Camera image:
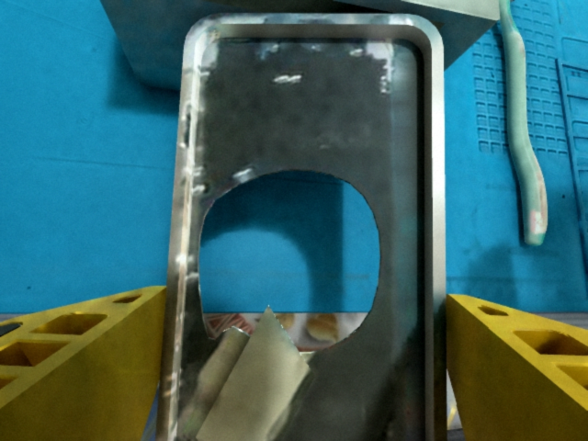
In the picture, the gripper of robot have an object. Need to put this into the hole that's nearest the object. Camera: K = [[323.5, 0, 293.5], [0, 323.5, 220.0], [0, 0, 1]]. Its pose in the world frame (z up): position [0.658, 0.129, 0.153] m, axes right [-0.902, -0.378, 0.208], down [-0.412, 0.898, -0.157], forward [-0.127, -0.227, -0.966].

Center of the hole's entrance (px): (324, 11)
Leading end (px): (312, 22)
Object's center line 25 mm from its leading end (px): (309, 96)
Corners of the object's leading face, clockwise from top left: (204, 13), (424, 13), (415, 31), (211, 30)
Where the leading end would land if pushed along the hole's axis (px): (312, 11)
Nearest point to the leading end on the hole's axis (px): (323, 22)
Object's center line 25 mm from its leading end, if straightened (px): (310, 93)
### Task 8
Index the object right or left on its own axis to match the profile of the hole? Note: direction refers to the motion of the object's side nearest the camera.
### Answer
Right
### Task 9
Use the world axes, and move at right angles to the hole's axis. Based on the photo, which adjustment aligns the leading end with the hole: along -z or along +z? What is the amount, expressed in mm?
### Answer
0.8 mm +z
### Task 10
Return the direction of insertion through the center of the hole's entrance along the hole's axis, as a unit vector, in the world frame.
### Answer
[0.35, -0.94, 0.00]
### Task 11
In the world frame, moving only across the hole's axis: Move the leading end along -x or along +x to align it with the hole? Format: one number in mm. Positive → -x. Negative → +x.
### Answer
+3.4
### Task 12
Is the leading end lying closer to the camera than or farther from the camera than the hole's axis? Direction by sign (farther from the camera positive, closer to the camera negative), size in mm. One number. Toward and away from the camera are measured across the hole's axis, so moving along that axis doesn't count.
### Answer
-0.2
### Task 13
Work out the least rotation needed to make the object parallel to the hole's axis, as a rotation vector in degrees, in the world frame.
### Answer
[4, 1, -1]
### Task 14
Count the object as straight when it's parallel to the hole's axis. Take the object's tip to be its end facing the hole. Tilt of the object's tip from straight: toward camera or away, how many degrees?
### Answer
Toward, 4°
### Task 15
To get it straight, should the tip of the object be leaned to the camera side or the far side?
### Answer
Lean it 4° to the far side.
